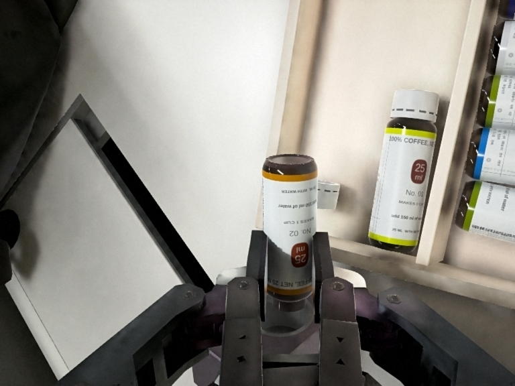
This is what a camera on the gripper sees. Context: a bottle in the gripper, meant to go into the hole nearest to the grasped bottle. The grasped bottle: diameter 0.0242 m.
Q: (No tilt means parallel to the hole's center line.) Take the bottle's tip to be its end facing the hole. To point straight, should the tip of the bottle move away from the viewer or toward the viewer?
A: away

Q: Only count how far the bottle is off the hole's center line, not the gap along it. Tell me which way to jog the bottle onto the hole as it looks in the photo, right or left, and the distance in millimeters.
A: Left, 4 millimeters

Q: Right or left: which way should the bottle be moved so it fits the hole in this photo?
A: left

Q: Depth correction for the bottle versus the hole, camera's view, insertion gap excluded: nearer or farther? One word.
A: nearer
